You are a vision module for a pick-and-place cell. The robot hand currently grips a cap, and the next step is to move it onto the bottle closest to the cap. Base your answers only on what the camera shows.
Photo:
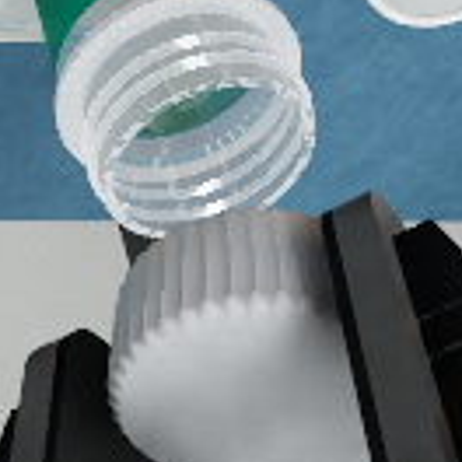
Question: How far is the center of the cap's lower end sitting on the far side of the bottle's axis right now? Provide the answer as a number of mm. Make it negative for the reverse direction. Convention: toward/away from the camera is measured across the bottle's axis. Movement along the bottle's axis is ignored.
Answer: 14.7

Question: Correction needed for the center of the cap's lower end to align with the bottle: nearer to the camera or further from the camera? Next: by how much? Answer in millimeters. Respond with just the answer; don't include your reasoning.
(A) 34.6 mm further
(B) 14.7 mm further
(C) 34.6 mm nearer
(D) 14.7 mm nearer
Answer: D

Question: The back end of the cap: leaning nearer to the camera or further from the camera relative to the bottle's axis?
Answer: nearer

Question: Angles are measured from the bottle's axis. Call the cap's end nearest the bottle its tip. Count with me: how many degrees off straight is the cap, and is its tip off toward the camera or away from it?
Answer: 11 degrees, away from the camera.

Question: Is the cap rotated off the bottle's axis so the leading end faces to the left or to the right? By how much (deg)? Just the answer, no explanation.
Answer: 15 degrees right

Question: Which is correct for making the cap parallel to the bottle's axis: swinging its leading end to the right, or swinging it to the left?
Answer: left
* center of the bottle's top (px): (213, 163)
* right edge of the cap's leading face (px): (388, 276)
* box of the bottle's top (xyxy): [102, 77, 314, 239]
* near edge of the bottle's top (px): (184, 90)
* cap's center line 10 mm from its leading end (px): (258, 374)
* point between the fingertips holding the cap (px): (238, 348)
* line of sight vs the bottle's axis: 52 degrees

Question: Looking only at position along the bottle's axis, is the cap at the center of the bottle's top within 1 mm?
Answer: no
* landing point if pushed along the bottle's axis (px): (223, 228)
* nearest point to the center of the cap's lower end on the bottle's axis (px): (245, 241)
